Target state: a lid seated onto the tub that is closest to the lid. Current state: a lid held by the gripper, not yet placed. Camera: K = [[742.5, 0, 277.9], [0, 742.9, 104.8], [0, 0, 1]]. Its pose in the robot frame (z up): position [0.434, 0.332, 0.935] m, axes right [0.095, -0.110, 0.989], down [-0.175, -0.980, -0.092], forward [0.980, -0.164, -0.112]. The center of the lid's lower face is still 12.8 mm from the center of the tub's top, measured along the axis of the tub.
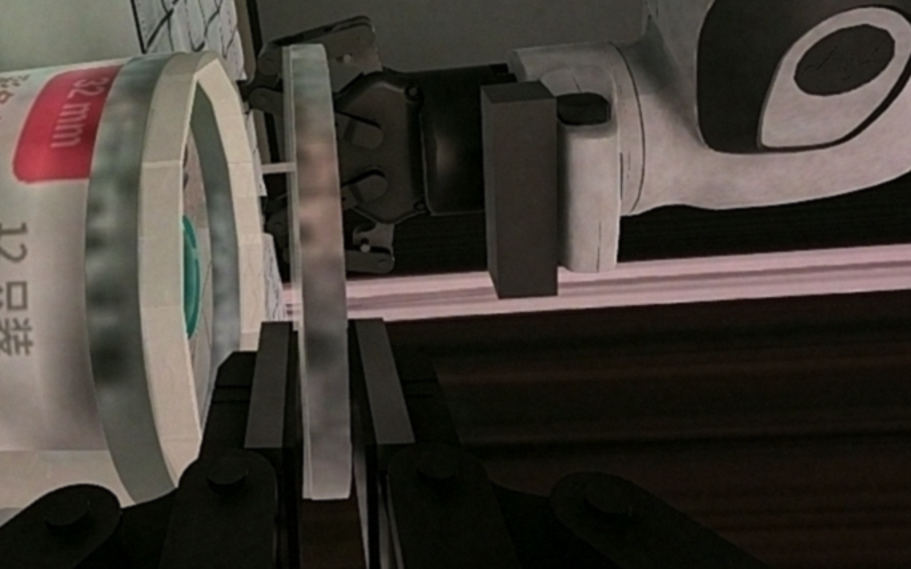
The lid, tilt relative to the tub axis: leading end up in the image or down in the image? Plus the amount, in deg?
1° up
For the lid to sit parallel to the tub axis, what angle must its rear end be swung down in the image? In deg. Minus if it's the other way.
-1
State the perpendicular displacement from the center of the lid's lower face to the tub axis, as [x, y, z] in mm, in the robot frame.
[-9.2, 2.2, 0.0]
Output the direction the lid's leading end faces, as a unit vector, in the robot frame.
[-0.08, 0.06, -0.99]
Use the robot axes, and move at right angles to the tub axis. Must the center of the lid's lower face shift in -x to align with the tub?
Yes
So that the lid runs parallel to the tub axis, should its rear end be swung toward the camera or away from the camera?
Toward
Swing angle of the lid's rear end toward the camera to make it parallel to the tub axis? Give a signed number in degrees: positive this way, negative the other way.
+6
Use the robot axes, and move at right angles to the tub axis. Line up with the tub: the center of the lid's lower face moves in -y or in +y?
+y
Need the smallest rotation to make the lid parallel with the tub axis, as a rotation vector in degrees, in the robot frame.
[-3, -5, 0]
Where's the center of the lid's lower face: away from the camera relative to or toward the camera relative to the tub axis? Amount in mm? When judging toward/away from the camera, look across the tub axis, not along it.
9.3 mm away
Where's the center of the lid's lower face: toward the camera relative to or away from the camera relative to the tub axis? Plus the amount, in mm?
9.3 mm away
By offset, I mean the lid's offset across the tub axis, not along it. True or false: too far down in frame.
False
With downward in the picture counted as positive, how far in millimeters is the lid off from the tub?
-1.3 mm
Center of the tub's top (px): [233, 268]
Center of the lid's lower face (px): [293, 259]
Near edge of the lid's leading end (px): [290, 258]
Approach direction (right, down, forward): [-0.99, 0.09, 0.11]
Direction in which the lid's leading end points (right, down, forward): [-1.00, 0.05, 0.02]
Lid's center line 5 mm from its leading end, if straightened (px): [313, 257]
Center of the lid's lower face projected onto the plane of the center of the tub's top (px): [240, 262]
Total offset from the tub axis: 9.4 mm
